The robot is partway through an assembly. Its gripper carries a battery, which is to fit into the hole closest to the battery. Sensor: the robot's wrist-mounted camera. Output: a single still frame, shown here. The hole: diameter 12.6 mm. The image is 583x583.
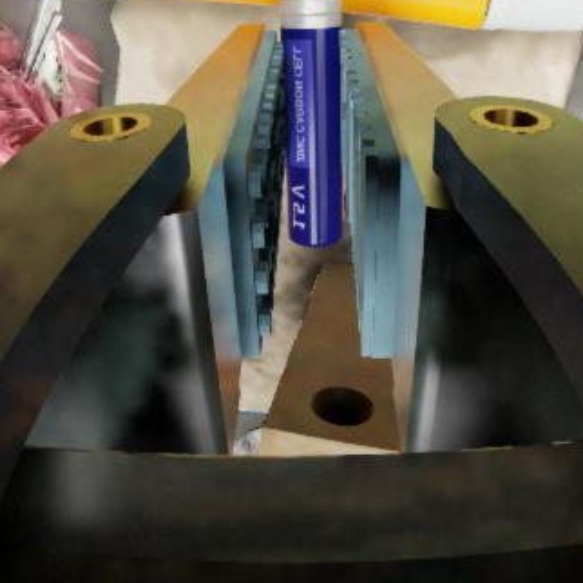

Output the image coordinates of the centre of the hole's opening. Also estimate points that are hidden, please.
[342, 405]
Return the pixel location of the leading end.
[316, 237]
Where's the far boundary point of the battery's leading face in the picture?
[318, 226]
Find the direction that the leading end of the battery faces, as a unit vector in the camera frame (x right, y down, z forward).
[0.04, 0.92, 0.40]
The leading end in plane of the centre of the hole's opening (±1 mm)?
No
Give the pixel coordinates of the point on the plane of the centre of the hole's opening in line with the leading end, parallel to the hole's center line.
[299, 379]
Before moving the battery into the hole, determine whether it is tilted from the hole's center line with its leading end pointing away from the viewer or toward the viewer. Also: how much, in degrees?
Away, 1 degree
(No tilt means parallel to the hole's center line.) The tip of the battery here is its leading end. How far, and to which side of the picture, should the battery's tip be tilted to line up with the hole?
7° to the left
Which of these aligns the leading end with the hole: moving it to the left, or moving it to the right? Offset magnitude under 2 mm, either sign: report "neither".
Right
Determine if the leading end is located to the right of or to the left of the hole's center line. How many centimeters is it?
Left, 0.93 cm
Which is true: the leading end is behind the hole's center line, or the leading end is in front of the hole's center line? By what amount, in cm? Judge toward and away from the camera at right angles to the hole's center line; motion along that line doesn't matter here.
Behind, 0.70 cm
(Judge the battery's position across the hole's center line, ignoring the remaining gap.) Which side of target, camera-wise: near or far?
Far.
